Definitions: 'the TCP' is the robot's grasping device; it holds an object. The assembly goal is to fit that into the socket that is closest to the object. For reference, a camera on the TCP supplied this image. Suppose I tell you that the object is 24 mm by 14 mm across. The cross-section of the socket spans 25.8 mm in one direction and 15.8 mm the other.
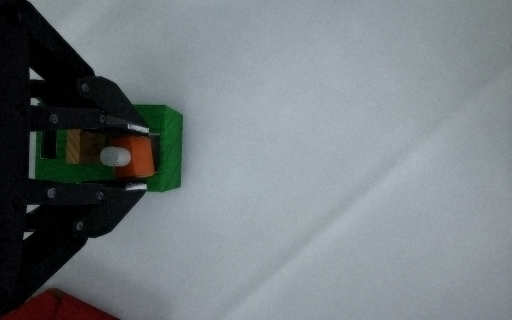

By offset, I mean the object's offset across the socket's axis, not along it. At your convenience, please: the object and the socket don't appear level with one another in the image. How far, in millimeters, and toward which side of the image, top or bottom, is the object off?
Toward the bottom, 3.5 mm
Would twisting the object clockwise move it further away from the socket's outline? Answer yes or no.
No
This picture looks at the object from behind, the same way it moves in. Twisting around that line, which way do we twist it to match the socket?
Clockwise.
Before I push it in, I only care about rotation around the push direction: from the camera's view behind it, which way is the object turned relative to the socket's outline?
Counterclockwise
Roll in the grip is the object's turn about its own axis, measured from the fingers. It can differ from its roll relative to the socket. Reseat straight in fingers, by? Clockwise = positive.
+10°
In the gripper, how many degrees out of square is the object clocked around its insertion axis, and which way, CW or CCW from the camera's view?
10° CCW
